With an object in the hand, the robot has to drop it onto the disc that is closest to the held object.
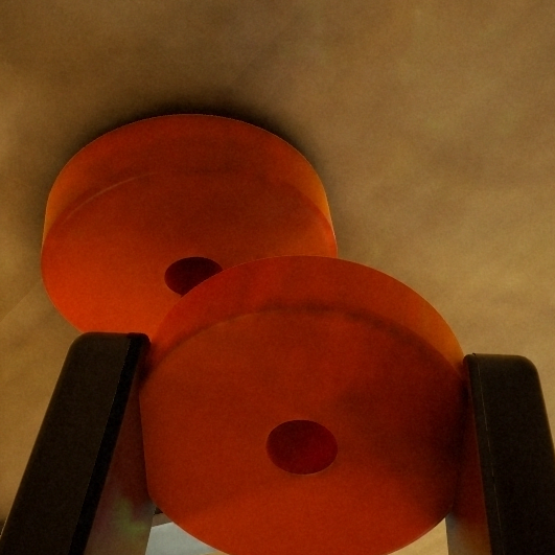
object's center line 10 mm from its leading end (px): [301, 452]
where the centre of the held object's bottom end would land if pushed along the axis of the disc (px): [288, 274]

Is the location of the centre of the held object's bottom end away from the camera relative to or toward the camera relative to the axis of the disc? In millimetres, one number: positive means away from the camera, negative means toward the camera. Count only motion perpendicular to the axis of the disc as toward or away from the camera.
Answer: +1.3

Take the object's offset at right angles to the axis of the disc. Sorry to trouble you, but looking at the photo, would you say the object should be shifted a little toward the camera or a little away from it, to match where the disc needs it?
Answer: toward

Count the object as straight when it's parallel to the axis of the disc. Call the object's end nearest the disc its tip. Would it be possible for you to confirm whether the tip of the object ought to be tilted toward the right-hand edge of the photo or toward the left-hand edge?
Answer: It ought to be tilted toward the left-hand edge.

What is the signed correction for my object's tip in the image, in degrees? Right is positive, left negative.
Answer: -10.1°

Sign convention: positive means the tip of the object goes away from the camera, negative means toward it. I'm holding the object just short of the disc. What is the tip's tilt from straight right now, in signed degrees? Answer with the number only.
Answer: 18.8

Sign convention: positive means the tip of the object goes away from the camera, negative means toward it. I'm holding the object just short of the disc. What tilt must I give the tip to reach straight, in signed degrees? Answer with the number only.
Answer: -18.8
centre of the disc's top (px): [194, 277]
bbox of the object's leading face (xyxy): [146, 250, 468, 505]
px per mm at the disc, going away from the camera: 5.3
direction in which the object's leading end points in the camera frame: [0.02, -0.50, 0.87]
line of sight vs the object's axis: 38.8°
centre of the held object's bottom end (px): [306, 390]
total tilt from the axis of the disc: 21.2°
